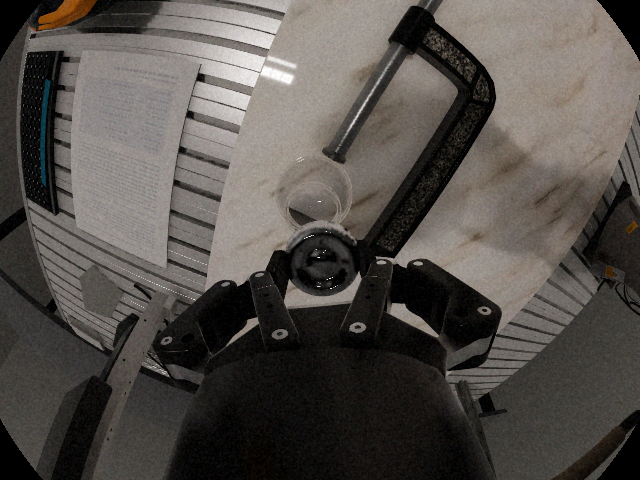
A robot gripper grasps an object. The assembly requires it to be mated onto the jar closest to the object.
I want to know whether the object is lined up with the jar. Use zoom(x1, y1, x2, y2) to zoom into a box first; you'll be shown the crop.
zoom(240, 150, 400, 310)
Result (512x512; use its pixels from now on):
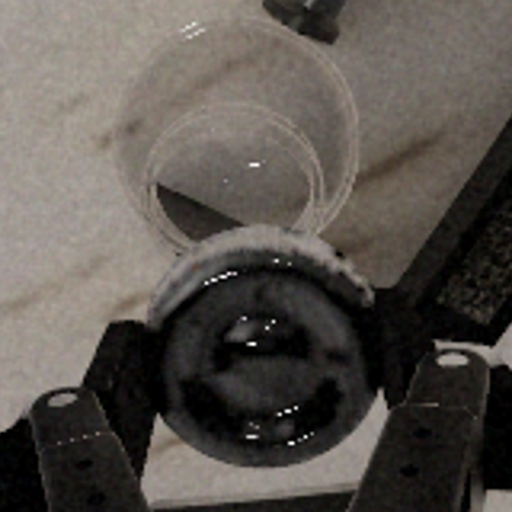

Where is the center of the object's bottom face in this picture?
x=263, y=340

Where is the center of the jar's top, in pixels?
x=231, y=209

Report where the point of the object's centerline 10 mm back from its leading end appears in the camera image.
x=262, y=358

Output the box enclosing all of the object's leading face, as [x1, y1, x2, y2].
[144, 224, 381, 443]

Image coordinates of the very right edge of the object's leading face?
x=381, y=342

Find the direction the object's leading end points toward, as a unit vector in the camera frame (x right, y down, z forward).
[0.01, -0.32, 0.95]

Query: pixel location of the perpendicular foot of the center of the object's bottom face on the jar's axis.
x=227, y=294

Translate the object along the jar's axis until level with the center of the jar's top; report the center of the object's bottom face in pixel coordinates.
x=261, y=250

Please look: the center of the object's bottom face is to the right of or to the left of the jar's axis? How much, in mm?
7.9 mm right

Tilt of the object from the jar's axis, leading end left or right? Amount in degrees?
1° right

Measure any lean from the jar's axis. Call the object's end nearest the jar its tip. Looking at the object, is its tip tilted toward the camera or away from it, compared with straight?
away

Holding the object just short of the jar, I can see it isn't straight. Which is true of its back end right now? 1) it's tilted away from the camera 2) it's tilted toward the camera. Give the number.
2

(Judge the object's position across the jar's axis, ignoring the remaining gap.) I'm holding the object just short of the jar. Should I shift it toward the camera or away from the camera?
I should shift it toward the camera.

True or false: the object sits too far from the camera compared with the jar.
True
